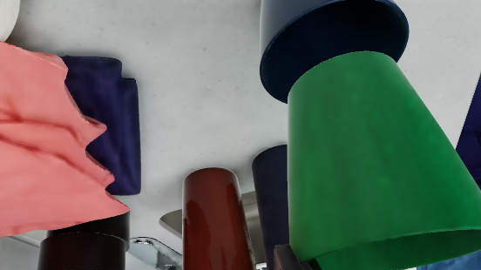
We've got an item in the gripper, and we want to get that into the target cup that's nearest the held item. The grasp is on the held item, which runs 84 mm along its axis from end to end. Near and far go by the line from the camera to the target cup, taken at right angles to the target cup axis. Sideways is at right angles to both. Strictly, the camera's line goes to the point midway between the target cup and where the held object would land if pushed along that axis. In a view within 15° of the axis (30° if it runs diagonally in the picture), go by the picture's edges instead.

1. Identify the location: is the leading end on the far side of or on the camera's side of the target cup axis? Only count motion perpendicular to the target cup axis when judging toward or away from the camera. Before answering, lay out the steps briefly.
Leading end at (340, 88), target cup at (331, 60)
Gap along the axis ≈ 33.1 mm
Pushed straight in, it lands at (325, 40)
Its miss has a component of 20.8 px towards the camera
Scale that way ≈ 1.29 px/mm
Offset = 20.8 / 1.29 = 16.1 mm
=> Camera's side
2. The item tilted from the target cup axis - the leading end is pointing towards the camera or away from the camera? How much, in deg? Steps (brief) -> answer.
Leading end at (340, 88)
50 mm back along its center line: (367, 182)
If it were straight, that would be at (368, 178)
The difference has a component of 4.2 px away from the camera
At about 0.97 px/mm, that's 4.2 / 0.97 = 4.3 mm
Its rear end leans asin(4.3 / 50) = 5° that way, so its leading end points towards the camera
=> 5° towards
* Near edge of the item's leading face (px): (330, 57)
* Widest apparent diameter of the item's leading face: 117 px
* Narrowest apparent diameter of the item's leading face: 59 px
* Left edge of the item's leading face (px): (288, 107)
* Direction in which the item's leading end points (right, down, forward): [-0.10, -0.92, 0.39]
